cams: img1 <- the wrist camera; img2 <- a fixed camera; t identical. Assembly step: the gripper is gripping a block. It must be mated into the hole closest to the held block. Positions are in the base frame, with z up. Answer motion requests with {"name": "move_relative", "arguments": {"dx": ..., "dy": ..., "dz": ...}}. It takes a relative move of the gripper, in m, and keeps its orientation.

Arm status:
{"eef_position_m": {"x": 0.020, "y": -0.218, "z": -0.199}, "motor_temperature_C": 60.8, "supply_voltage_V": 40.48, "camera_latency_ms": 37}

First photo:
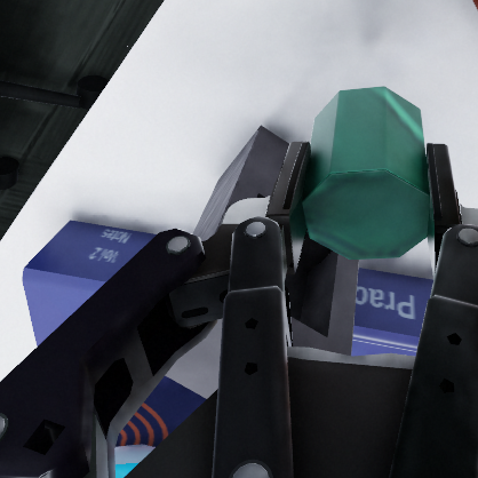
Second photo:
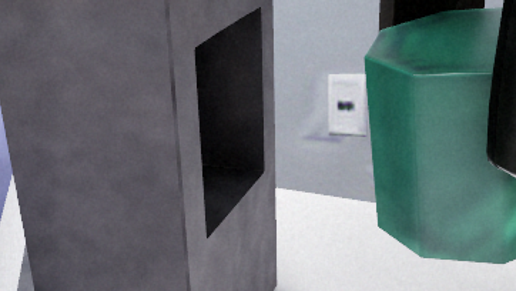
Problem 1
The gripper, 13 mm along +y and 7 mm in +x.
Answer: {"name": "move_relative", "arguments": {"dx": 0.007, "dy": 0.013, "dz": 0.000}}
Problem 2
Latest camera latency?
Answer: 37 ms
